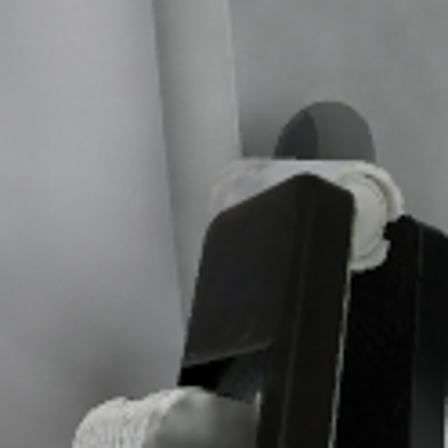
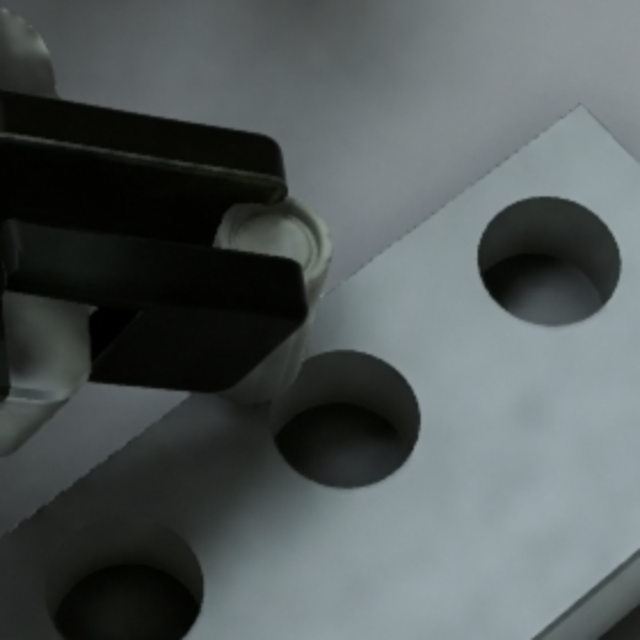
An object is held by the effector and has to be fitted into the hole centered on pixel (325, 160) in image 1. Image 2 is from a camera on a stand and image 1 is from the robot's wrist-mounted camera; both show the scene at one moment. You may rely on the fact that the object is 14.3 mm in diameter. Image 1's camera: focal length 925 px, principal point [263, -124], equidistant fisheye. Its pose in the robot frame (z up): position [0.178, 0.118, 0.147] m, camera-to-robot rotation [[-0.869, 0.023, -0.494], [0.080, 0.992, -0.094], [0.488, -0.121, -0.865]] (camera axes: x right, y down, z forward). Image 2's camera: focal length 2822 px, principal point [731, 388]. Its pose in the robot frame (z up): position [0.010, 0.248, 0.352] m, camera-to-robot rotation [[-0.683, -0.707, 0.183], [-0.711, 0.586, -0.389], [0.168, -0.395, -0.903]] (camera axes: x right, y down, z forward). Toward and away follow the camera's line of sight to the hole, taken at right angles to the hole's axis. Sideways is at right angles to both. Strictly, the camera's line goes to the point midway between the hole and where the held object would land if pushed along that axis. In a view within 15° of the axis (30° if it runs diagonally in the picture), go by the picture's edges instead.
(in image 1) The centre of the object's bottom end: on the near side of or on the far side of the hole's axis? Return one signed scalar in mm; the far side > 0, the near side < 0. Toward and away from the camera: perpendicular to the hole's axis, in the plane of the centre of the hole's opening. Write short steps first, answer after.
Image 1: leading end at [249, 206], hole at [325, 160]
Image 2: leading end at [243, 353], hole at [345, 418]
Let g be the gap along the axis, d the offset away from image 1's camera, and s the offset downward in image 1
s ≈ 10.0 mm
In image 1 it looks -8.9 mm out along the axis: 0.56 g + 0.83 d - 0.05 s = -8.9
In image 2 it looks 6.6 mm out along the axis: 0.39 g - 0.86 d - 0.33 s = 6.6
Solving: g = 1.2 mm, d = -11.0 mm
So: -11.0

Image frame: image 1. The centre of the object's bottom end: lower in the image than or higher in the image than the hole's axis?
Lower

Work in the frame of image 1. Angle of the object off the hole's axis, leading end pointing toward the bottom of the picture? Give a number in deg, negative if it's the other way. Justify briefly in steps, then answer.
Leading end at [249, 206]
20 mm back along its center line: [325, 214]
If it were straight, that would be at [325, 235]
The difference has a component of 20.7 px toward the top of the picture
At about 7.83 px/mm, that's 20.7 / 7.83 = 2.6 mm
Its tail end leans asin(2.6 / 20) = 7° that way, so its leading end points toward the bottom of the picture
So: +7
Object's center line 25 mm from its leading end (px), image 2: [272, 253]
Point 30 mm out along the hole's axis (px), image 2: [356, 317]
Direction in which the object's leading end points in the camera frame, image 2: [-0.28, 0.45, 0.85]
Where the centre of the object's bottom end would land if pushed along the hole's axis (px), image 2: [243, 357]
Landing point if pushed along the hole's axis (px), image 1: [245, 205]
